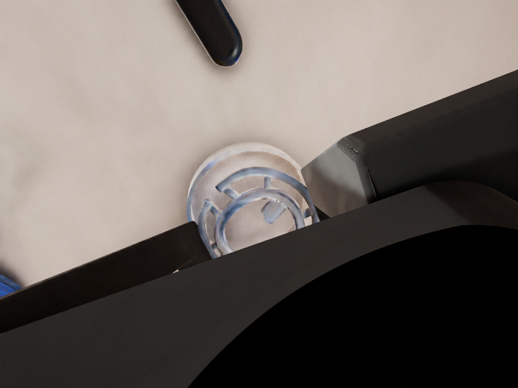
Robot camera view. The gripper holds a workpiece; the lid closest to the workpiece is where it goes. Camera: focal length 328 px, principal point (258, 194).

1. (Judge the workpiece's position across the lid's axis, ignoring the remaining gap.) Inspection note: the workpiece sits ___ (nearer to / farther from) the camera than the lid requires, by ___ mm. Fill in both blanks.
Nearer to, 3 mm

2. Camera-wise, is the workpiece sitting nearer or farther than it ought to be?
nearer

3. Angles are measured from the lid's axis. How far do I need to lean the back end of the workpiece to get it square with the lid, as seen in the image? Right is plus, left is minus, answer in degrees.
10°

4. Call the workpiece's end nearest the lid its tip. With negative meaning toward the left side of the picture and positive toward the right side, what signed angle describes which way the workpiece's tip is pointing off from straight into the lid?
+10°
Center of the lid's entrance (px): (252, 209)
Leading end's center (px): (257, 225)
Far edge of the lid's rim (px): (270, 256)
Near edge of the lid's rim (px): (230, 155)
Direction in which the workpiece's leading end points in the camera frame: [-0.01, -0.39, 0.92]
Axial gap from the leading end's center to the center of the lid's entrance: 17 mm
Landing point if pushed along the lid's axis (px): (248, 204)
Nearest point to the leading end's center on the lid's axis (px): (261, 232)
